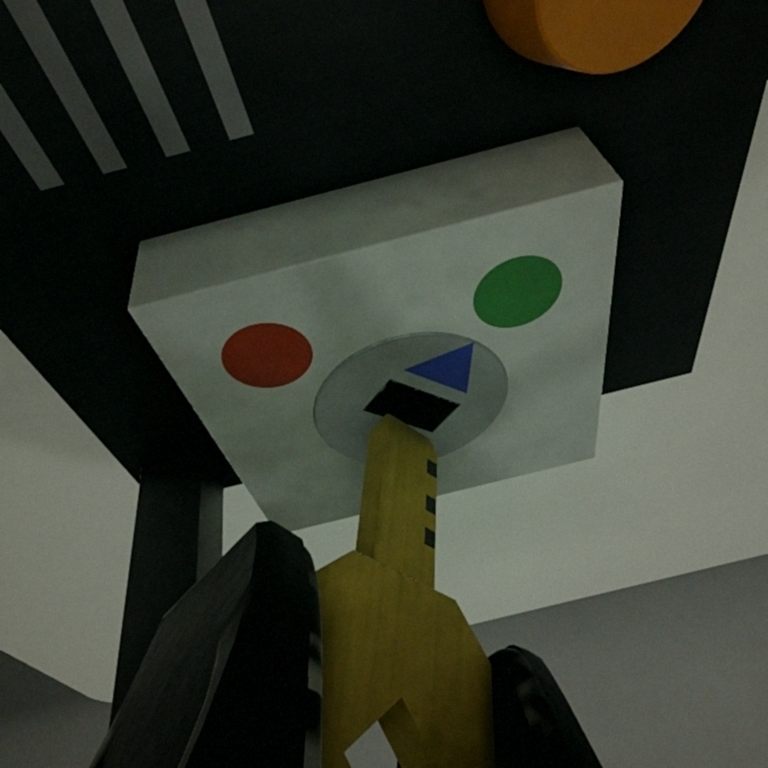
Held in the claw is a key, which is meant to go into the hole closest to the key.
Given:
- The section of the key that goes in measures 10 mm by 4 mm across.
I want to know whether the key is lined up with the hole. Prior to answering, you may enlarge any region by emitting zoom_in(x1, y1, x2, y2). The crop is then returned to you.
zoom_in(190, 220, 610, 640)
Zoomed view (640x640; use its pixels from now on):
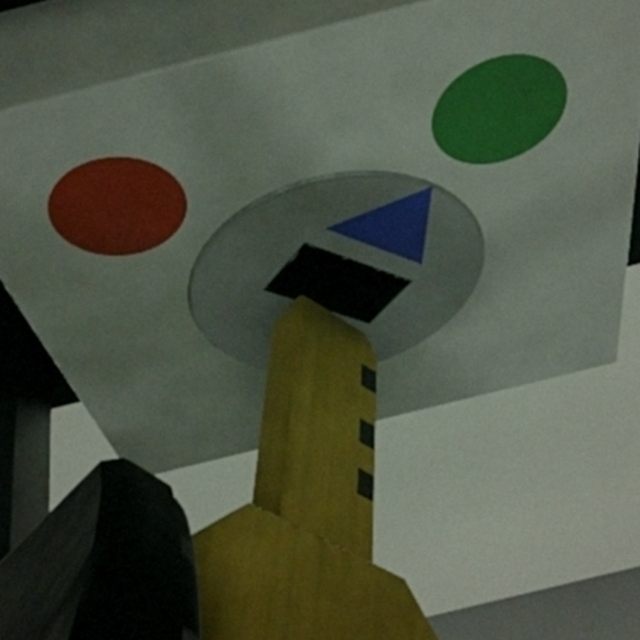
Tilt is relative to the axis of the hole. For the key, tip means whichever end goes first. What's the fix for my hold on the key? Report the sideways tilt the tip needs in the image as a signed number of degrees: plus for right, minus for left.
-12.9°
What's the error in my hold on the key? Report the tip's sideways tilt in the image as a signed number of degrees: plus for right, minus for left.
12.9°
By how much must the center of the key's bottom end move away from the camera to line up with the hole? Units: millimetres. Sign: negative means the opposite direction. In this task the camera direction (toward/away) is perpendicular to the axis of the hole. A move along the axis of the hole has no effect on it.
0.9
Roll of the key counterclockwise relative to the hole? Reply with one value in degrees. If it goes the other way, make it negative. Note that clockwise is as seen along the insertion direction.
-6.4
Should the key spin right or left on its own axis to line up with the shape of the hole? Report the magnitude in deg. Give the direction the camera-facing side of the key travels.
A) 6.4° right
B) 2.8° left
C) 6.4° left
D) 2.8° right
C
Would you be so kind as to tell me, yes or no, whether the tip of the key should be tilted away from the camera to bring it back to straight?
No
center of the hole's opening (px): [338, 285]
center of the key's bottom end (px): [327, 317]
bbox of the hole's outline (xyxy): [272, 248, 403, 318]
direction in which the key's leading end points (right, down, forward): [0.08, -0.71, 0.70]
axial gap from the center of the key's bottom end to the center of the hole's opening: 4.4 mm
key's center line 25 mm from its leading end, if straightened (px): [384, 563]
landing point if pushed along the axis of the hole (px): [319, 283]
